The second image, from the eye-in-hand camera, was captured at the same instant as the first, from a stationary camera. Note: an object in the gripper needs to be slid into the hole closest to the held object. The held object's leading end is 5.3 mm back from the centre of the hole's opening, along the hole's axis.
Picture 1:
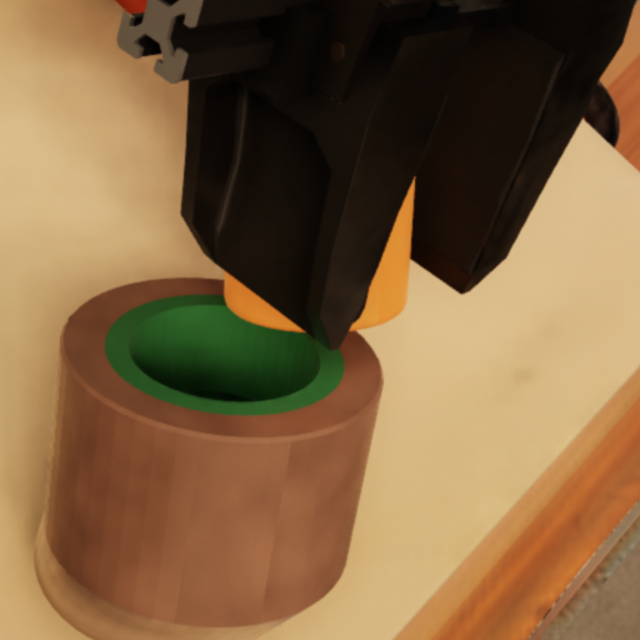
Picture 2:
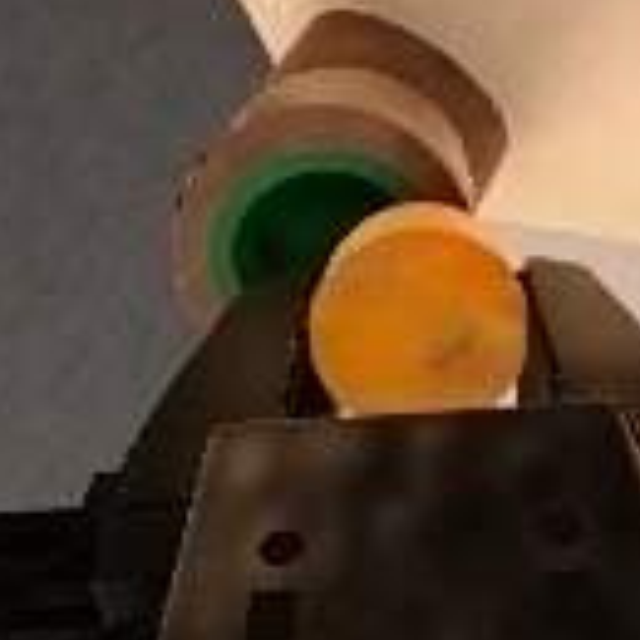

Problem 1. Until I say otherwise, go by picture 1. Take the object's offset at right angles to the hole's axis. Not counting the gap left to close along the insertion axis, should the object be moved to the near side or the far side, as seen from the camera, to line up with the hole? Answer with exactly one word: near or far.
near
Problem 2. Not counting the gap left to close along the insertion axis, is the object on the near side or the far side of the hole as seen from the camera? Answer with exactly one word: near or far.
far
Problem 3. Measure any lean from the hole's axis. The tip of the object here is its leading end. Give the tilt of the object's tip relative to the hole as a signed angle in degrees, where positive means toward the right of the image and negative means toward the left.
+7.1°
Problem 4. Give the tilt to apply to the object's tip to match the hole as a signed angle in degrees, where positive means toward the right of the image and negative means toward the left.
-7.1°
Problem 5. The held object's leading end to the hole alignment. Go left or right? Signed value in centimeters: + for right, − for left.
-1.17
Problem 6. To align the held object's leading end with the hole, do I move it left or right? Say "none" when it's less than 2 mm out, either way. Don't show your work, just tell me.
left
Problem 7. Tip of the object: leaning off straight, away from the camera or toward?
Toward
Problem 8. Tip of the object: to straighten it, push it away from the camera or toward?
Away
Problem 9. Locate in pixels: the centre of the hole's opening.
(223, 350)
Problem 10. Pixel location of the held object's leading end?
(313, 304)
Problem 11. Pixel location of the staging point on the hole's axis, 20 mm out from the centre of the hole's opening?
(242, 222)
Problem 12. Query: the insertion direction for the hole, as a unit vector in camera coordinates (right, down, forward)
[-0.14, 0.87, 0.47]
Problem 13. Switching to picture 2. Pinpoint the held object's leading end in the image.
(418, 289)
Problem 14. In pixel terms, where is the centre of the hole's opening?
(325, 255)
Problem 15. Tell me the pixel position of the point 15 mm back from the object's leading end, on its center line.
(419, 313)
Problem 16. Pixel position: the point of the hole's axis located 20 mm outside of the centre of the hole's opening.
(308, 309)
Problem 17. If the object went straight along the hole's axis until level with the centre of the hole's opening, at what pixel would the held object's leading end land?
(419, 275)
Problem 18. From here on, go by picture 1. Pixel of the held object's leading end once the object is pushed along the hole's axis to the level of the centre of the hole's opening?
(308, 335)
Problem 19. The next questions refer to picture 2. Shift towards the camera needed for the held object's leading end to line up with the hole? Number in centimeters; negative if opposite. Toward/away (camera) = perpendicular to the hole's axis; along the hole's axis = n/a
0.07
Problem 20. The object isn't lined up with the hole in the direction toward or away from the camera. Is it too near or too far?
Too far
